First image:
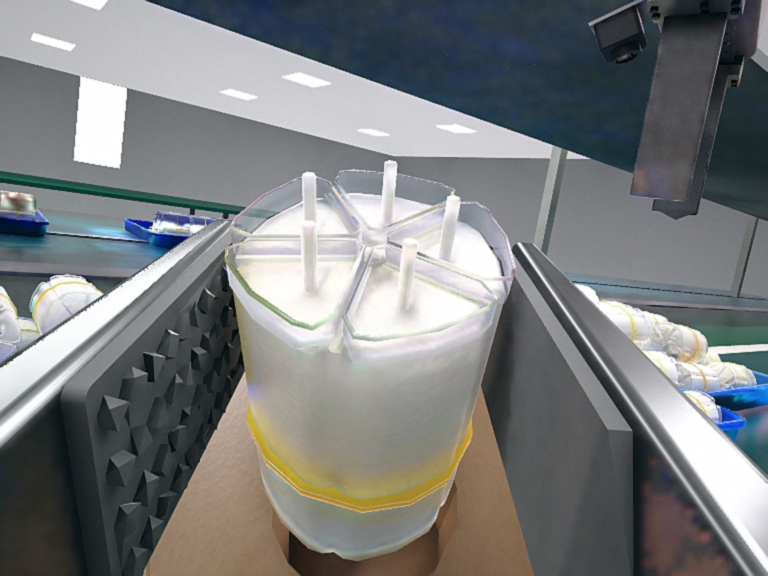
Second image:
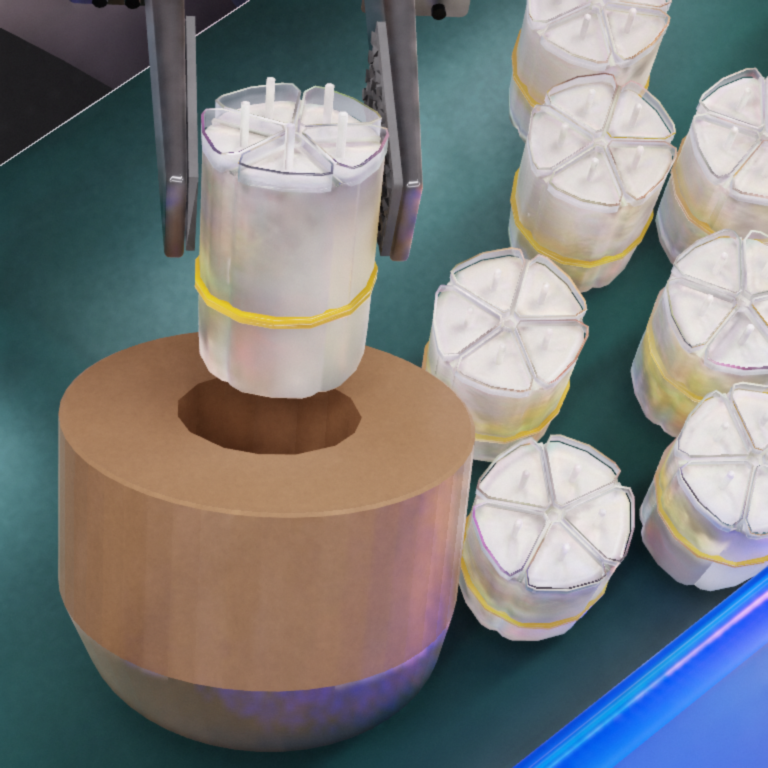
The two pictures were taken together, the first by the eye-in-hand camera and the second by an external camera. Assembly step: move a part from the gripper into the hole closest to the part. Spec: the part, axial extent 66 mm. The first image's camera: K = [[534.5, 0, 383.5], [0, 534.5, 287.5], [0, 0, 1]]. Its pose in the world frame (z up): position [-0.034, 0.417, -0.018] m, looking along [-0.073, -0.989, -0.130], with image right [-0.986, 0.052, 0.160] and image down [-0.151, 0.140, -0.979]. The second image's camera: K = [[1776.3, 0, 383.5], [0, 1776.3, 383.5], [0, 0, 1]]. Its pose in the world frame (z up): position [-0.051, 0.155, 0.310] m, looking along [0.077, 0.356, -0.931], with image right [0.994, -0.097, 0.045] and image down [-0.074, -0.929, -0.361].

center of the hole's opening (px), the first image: (365, 495)
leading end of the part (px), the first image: (358, 469)
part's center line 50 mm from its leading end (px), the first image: (369, 286)
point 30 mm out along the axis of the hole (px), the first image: (367, 443)
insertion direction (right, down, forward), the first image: [-0.04, 0.63, 0.77]
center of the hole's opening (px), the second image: (269, 411)
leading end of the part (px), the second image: (280, 353)
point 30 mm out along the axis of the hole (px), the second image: (276, 294)
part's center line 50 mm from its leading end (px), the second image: (292, 164)
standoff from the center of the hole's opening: 15 mm
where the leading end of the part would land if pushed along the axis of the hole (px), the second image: (276, 412)
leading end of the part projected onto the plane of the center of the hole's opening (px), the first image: (357, 494)
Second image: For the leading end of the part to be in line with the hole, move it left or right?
left
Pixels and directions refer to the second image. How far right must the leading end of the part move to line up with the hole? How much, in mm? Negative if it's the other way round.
-2
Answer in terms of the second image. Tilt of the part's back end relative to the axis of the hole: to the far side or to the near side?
near side
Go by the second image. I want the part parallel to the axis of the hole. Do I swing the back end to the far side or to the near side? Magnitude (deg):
far side, 11°
